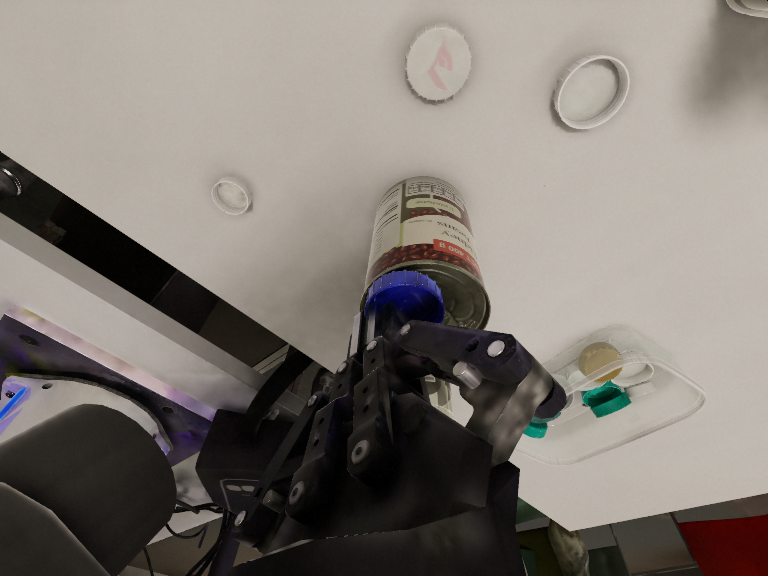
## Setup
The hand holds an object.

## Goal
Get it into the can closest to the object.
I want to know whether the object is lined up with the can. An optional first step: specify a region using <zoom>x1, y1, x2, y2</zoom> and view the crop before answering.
<zoom>220, 50, 580, 410</zoom>
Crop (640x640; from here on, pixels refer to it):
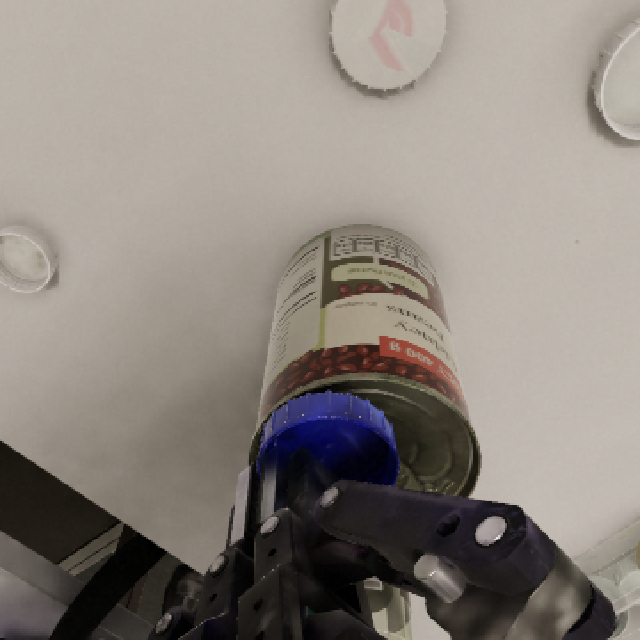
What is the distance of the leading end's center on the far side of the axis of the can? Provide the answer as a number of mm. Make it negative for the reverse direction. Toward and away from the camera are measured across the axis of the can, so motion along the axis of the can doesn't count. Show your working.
Leading end at (327, 441), can at (363, 471)
Gap along the axis ≈ 11.1 mm
Pushed straight in, it lands at (328, 417)
Its miss has a component of 53.9 px towards the camera
Scale that way ≈ 2.37 px/mm
Offset = 53.9 / 2.37 = 22.7 mm
So: -22.7
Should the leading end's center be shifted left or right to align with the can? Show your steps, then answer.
Leading end at (327, 441), can at (363, 471)
Gap along the axis ≈ 11.1 mm
Pushed straight in, it lands at (328, 417)
Its miss has a component of 35.0 px left
Scale that way ≈ 3.19 px/mm
Offset = 35.0 / 3.19 = 11.0 mm
So: Right
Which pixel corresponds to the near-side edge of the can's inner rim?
(365, 380)
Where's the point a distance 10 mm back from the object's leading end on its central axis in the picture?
(327, 465)
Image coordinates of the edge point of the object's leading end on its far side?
(328, 487)
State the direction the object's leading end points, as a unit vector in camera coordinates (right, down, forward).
[0.03, -0.66, 0.75]
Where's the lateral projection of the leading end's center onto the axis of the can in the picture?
(363, 496)
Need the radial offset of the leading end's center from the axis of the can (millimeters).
25.2 mm
